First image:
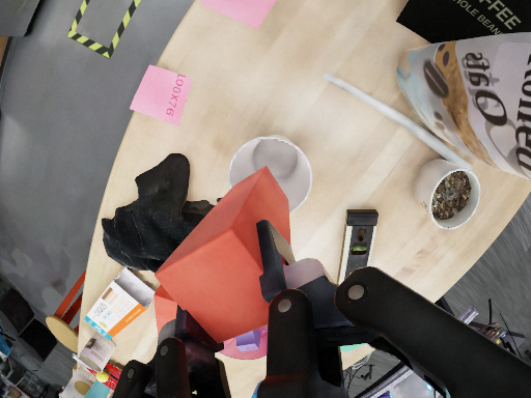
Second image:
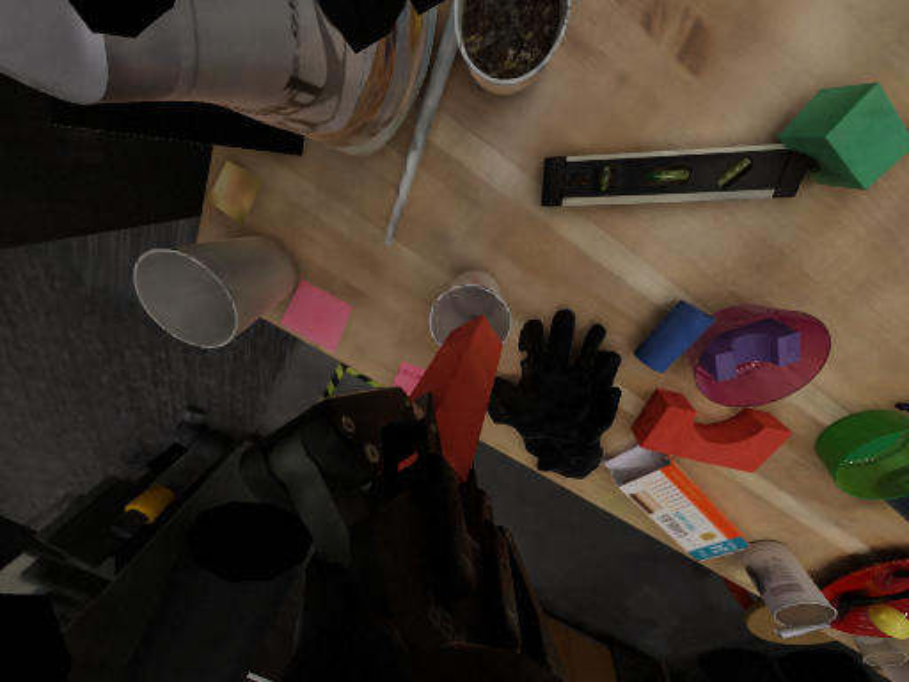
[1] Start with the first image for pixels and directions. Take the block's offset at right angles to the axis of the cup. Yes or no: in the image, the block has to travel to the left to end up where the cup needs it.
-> No
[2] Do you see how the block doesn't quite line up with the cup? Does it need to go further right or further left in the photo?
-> It needs to go further right.
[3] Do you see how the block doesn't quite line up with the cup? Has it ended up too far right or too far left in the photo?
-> It's ended up too far left.
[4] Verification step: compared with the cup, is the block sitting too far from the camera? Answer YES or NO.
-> YES
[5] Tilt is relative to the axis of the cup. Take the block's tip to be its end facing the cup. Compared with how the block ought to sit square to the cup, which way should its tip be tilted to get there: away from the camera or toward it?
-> Toward it
